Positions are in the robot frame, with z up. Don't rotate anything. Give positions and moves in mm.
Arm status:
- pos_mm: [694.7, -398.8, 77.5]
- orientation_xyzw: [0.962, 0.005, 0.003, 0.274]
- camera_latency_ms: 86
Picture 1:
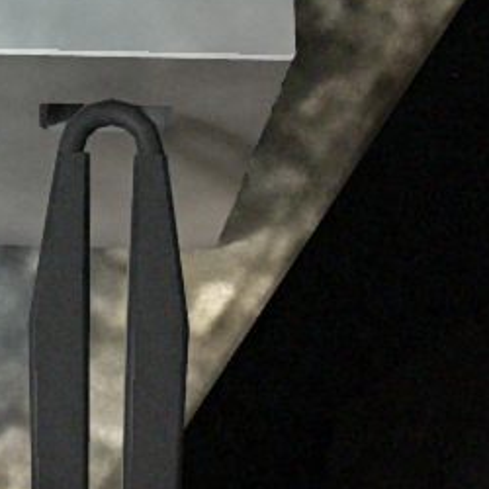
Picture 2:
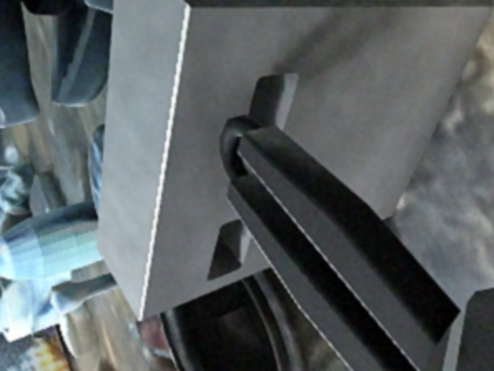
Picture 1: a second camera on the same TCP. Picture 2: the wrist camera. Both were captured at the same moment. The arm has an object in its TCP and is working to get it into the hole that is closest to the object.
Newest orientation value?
[0.962, 0.005, 0.003, 0.274]

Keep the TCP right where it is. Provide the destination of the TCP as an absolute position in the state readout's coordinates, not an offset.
[694.7, -398.8, 77.5]
